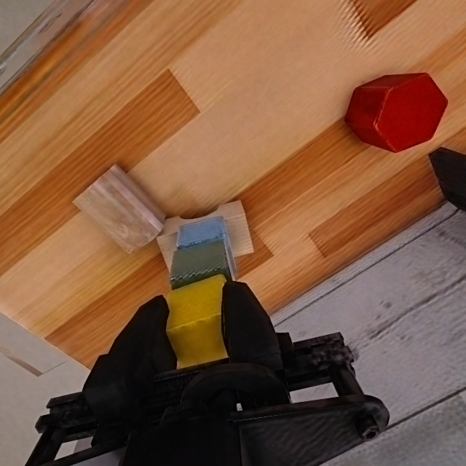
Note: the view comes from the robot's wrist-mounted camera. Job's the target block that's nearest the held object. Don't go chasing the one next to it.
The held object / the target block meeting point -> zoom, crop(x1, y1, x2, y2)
crop(110, 220, 260, 370)
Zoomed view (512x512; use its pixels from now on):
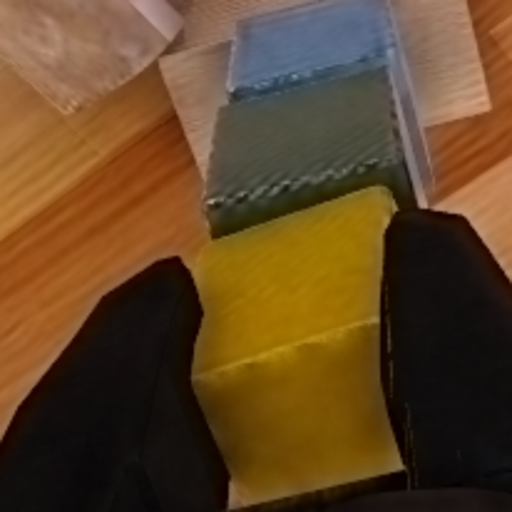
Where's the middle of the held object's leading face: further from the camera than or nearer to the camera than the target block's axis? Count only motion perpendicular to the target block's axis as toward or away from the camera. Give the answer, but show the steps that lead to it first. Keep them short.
Leading end at [329, 288], target block at [329, 262]
Gap along the axis ≈ 1.2 mm
Pushed straight on, it lands at [329, 283]
Its miss has a component of 20.7 px further from the camera
Scale that way ≈ 5.54 px/mm
Offset = 20.7 / 5.54 = 3.7 mm
So: Further
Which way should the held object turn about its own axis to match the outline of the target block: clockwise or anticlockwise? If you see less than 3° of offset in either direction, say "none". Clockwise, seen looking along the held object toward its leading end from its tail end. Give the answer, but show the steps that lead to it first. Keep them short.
Across its leading end, its midline runs from [239, 318] to [420, 258]
Matched to the target block, that would run from [236, 310] to [423, 266]
So it's rolled about 6° anticlockwise
So: Clockwise
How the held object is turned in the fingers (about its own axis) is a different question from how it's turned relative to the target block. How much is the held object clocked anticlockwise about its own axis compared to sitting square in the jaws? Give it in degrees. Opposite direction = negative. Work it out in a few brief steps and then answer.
Across its leading end, its midline runs from [239, 318] to [420, 258]
Square in the fingers, that would run from [236, 310] to [423, 266]
So it's rolled about 6° anticlockwise
So: +6
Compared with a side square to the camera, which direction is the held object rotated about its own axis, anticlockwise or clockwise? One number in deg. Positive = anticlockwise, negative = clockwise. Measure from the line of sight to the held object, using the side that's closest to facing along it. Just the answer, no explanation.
+22
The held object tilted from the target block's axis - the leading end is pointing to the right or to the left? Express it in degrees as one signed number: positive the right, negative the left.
+1
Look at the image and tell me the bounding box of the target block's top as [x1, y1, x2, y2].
[197, 153, 450, 362]
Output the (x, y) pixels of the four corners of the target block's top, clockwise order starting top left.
[197, 206], [405, 153], [450, 315], [259, 362]
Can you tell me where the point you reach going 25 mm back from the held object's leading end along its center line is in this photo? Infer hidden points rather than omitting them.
[328, 414]
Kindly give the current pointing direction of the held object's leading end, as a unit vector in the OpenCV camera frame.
[-0.07, -0.42, 0.91]
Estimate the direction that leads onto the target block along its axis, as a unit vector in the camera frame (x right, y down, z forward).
[-0.10, -0.43, 0.90]
